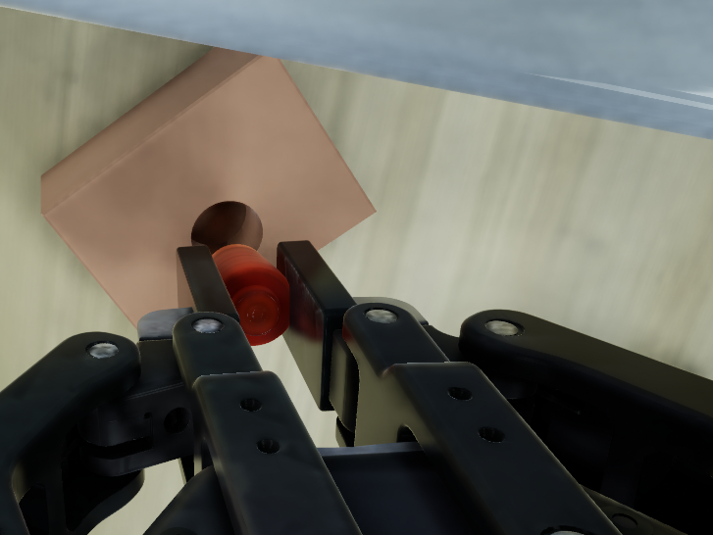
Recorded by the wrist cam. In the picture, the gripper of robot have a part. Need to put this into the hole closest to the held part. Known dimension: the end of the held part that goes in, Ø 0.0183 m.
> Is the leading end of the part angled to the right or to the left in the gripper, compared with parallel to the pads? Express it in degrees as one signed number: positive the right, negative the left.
+1

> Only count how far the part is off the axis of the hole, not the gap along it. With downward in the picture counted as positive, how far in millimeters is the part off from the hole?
+6 mm

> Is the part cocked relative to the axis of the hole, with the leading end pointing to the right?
yes

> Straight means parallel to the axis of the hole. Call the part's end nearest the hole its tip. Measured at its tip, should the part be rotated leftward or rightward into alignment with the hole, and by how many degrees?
Leftward, 5°

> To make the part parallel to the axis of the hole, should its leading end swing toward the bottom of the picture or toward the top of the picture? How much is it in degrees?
up, 6 deg

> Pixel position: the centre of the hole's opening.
(227, 235)

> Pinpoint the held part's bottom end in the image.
(235, 273)

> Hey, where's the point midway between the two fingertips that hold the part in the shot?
(243, 283)

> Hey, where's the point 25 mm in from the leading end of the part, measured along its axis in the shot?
(254, 309)

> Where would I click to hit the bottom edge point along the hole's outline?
(224, 268)

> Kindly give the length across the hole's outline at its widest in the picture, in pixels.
73 px

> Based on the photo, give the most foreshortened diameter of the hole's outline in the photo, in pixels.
66 px

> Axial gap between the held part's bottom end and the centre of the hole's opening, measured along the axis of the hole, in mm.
11 mm

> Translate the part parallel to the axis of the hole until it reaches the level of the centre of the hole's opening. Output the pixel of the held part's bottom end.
(225, 257)
